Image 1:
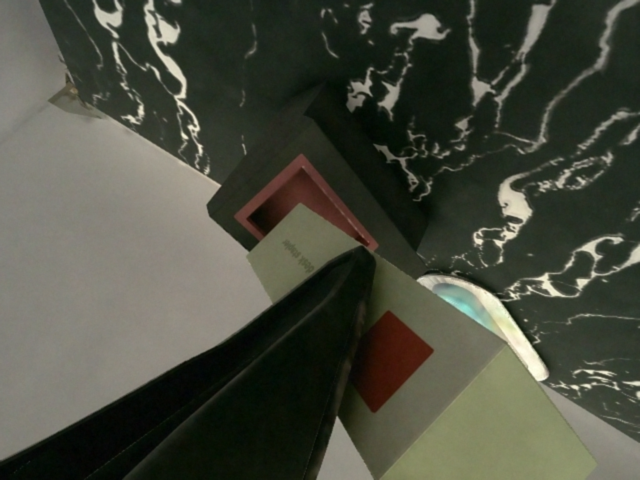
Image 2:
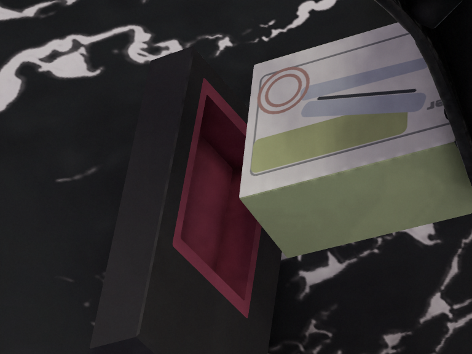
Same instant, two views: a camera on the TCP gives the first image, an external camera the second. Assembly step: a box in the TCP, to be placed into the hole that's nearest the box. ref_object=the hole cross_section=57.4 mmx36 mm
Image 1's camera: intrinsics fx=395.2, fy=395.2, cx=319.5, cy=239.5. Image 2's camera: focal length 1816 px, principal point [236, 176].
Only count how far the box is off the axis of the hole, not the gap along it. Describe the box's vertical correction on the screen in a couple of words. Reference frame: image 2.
Move it down
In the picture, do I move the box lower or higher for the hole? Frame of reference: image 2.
Move it lower in the picture.
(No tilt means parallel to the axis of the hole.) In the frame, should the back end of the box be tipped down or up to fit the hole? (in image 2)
up
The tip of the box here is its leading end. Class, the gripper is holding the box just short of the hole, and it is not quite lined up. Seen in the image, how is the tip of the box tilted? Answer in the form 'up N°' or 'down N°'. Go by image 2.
up 2°
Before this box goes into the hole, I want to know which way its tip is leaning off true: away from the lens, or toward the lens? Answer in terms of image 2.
Toward the lens
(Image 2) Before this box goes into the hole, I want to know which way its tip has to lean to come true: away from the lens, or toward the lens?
Away from the lens
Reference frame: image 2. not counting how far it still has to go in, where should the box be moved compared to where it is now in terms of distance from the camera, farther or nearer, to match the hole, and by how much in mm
farther, 7.7 mm
